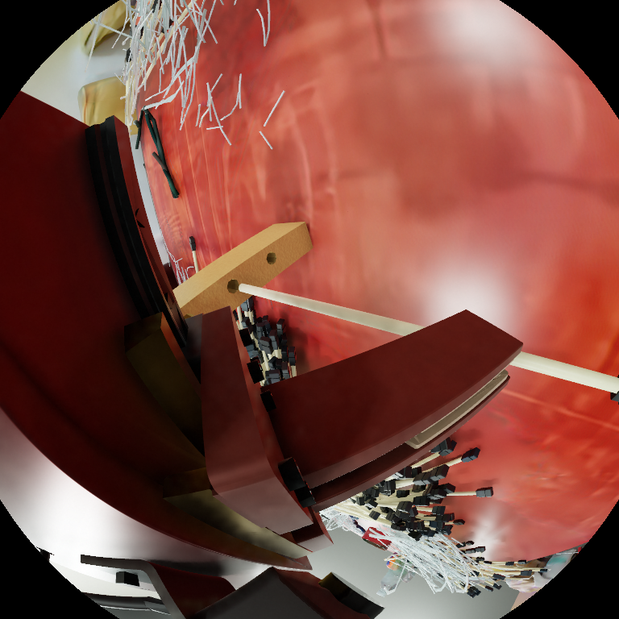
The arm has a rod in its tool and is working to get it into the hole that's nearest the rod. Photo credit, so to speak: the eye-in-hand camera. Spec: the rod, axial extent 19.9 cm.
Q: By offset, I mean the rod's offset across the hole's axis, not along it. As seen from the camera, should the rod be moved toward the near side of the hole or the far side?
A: far
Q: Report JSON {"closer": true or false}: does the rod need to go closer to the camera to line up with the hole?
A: {"closer": false}
